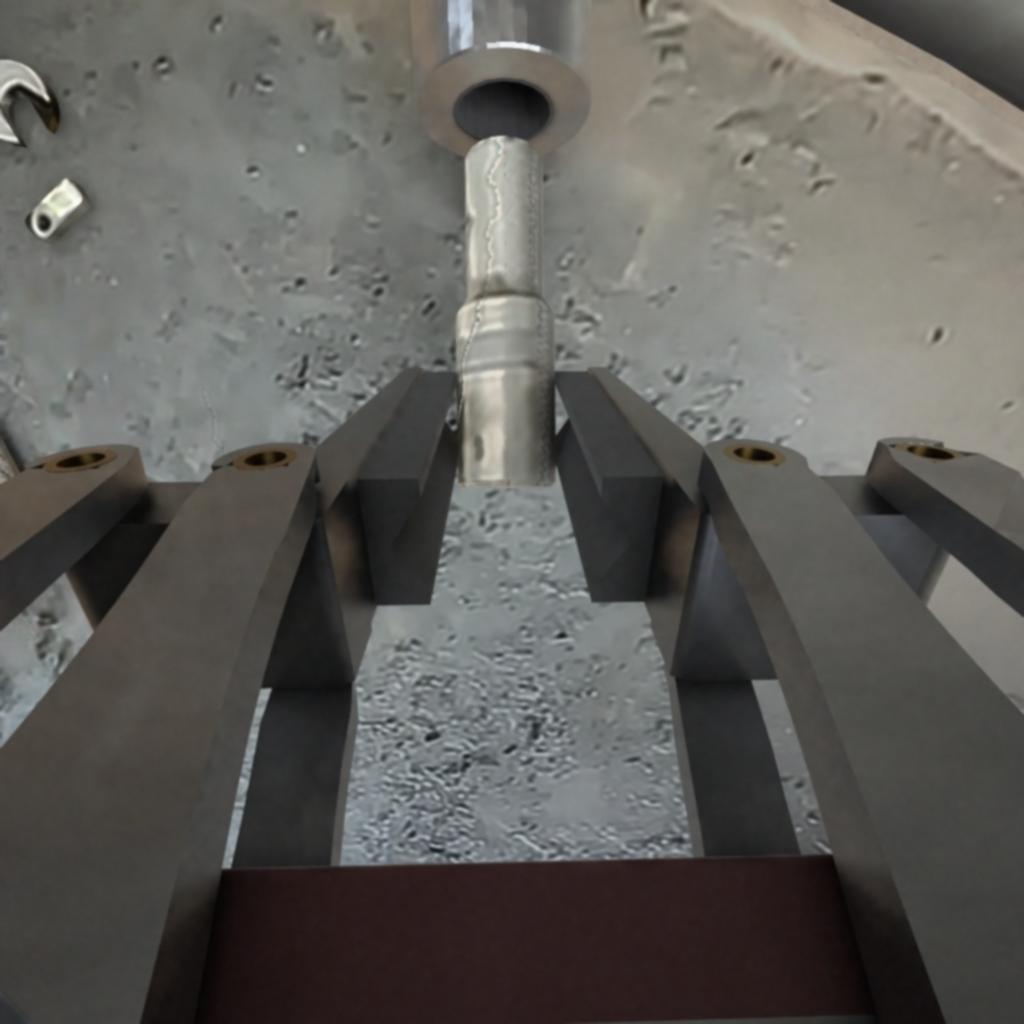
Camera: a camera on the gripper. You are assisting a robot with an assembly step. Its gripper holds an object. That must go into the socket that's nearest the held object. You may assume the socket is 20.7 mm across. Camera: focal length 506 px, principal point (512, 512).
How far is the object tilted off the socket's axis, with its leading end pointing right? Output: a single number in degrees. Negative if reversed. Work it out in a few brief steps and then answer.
Leading end at (503, 162)
50 mm back along its center line: (506, 379)
If it were straight, that would be at (509, 383)
The difference has a component of 2.8 px left
At about 4.2 px/mm, that's 2.8 / 4.2 = 0.7 mm
Its rear end leans asin(0.7 / 50) = 1° that way, so its leading end points right
Final answer: 1
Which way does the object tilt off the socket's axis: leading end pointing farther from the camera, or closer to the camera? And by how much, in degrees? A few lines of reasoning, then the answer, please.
Leading end at (503, 162)
50 mm back along its center line: (506, 379)
If it were straight, that would be at (509, 383)
The difference has a component of 2.8 px closer to the camera
At about 0.56 px/mm, that's 2.8 / 0.56 = 5.0 mm
Its rear end leans asin(5.0 / 50) = 6° that way, so its leading end points farther from the camera
Final answer: 6° farther
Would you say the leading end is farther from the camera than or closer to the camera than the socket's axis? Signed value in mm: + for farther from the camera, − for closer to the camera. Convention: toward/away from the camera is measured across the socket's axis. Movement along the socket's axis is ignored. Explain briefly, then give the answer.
Leading end at (503, 162), socket at (503, 114)
Gap along the axis ≈ 8.7 mm
Pushed straight in, it lands at (502, 121)
Its miss has a component of 6.7 px farther from the camera
Scale that way ≈ 2.87 px/mm
Offset = 6.7 / 2.87 = 2.3 mm
Final answer: 2.3
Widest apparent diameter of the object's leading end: 78 px
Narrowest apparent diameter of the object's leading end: 52 px
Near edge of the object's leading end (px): (502, 133)
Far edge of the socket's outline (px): (504, 142)
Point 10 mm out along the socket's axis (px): (504, 162)
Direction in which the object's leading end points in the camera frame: [-0.01, -1.00, -0.02]
